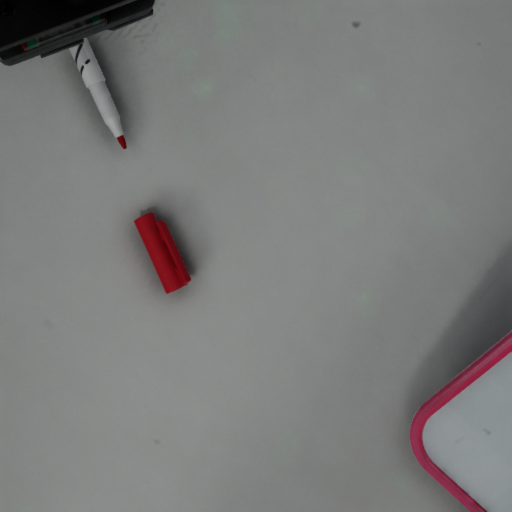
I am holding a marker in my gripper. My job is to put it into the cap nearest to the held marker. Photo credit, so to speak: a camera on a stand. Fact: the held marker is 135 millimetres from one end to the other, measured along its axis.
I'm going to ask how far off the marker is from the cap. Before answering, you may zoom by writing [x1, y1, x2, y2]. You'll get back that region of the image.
[30, 90, 210, 270]
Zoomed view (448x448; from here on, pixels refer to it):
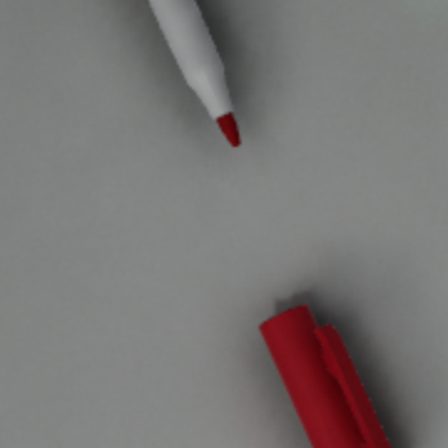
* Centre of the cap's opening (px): (282, 315)
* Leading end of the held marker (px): (237, 146)
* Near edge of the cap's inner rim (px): (281, 312)
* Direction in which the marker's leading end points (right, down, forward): [0.41, 0.91, 0.01]
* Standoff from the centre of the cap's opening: 34.2 mm
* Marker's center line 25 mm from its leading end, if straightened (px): (184, 33)
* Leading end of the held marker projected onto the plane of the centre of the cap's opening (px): (310, 300)

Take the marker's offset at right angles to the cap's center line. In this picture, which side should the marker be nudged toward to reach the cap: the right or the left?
It should be nudged toward the left.

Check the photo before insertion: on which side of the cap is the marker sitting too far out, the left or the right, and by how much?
The right, 6.3 mm

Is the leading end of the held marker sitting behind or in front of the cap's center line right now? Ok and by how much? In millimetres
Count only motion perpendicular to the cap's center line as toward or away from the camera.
Hard to tell from this view: probably between 8.0 mm in front and 11.0 mm behind. I'd look again from closer, or from another side.

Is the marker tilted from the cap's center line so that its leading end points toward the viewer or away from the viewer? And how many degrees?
Away, 2.2°
